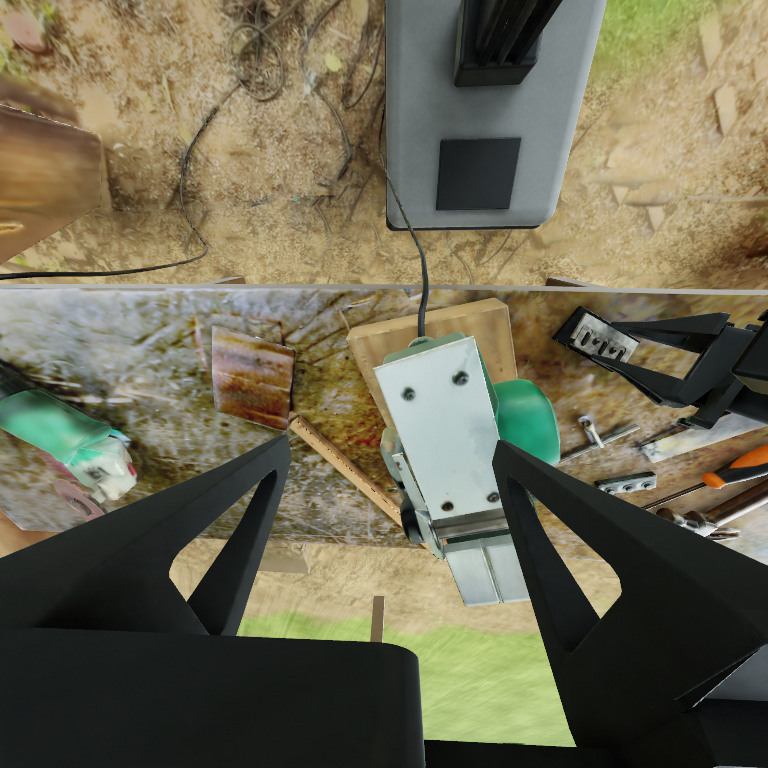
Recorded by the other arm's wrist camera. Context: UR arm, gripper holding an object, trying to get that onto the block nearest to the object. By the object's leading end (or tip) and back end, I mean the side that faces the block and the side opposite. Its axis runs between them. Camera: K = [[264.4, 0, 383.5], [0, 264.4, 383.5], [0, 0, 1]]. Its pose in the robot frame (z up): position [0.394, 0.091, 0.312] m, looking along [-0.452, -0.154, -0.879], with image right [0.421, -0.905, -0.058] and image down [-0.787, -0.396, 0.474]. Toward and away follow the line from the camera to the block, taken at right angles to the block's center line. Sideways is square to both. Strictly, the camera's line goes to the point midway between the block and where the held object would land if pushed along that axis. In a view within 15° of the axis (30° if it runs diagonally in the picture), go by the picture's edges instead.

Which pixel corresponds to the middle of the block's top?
(597, 340)
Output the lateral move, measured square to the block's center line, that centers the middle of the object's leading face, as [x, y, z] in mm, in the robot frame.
[-0.5, 0.0, 0.0]
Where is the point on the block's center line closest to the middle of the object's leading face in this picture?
(602, 343)
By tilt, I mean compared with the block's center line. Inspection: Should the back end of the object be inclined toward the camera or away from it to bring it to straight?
The back end should be inclined 6° toward the camera.
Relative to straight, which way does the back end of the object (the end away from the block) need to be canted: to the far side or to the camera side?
Camera side
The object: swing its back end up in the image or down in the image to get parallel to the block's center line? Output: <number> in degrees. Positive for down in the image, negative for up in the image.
16
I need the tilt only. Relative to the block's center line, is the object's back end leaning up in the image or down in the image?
up
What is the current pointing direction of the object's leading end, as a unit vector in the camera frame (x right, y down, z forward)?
[-0.14, -0.28, 0.95]
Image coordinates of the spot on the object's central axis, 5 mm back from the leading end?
(606, 343)
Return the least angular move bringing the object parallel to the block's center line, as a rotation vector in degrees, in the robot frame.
[-5, -16, 0]
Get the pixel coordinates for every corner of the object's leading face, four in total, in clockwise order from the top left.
(584, 312), (636, 342), (618, 370), (566, 342)
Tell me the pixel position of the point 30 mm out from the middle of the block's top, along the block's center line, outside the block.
(615, 350)
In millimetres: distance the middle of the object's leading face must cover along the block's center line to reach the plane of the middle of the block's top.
8.4 mm
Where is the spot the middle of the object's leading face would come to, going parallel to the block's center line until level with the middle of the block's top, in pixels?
(597, 340)
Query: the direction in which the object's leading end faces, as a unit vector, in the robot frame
[-0.27, 0.09, -0.96]
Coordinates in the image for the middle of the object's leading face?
(602, 342)
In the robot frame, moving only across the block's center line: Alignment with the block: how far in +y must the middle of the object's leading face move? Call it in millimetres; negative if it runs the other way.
0.0
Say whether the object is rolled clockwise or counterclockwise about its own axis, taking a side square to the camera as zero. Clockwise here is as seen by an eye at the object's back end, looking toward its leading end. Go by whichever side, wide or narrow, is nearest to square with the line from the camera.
clockwise
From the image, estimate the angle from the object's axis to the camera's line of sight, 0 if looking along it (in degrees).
48 degrees
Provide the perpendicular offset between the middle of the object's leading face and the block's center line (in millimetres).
0.5 mm
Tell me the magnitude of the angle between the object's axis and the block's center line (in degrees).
17 degrees
